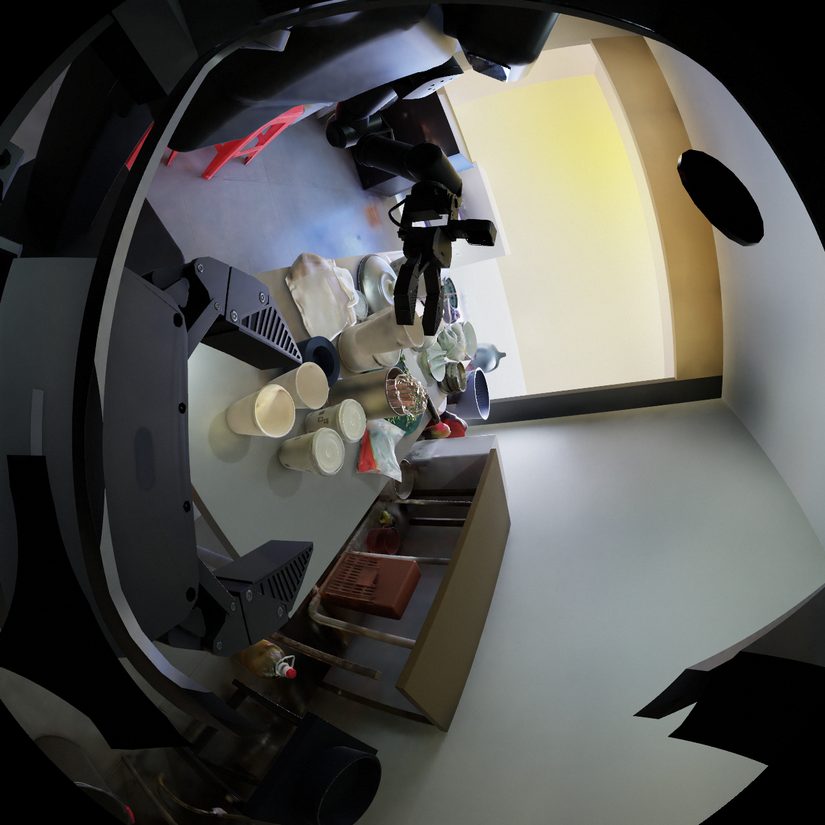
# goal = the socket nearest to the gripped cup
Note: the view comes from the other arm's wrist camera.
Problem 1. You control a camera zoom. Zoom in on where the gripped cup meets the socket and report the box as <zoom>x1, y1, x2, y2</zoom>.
<zoom>270, 270, 440, 440</zoom>
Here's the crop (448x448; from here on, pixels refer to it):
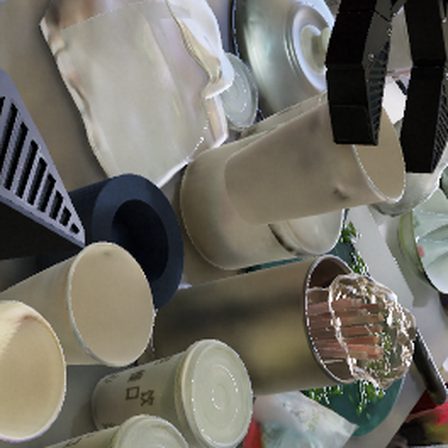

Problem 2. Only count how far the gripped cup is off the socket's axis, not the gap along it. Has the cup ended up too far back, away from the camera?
Yes

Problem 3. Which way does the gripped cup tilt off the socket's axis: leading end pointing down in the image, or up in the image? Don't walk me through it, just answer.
Down

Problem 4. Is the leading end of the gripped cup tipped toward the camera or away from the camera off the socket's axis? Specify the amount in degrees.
Toward, 3°

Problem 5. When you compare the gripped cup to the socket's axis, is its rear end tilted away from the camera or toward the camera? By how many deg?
Away, 3°

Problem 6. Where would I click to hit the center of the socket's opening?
(140, 241)

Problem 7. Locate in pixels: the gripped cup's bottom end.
(247, 189)

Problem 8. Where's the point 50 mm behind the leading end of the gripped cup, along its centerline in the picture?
(309, 166)

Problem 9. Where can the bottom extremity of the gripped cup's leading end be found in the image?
(259, 226)

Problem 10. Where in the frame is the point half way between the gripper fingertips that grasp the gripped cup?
(383, 175)

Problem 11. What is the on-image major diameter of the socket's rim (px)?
86 px

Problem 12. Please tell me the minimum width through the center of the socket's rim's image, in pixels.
55 px

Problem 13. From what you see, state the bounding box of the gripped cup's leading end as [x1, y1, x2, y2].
[223, 153, 269, 226]

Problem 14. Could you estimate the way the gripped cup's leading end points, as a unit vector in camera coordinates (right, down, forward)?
[-0.88, 0.21, 0.43]

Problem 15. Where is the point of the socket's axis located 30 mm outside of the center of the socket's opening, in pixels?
(172, 233)

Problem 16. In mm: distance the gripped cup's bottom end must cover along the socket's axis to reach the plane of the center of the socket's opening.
97.0 mm

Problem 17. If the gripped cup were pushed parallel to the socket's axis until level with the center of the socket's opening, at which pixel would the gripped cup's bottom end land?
(139, 218)
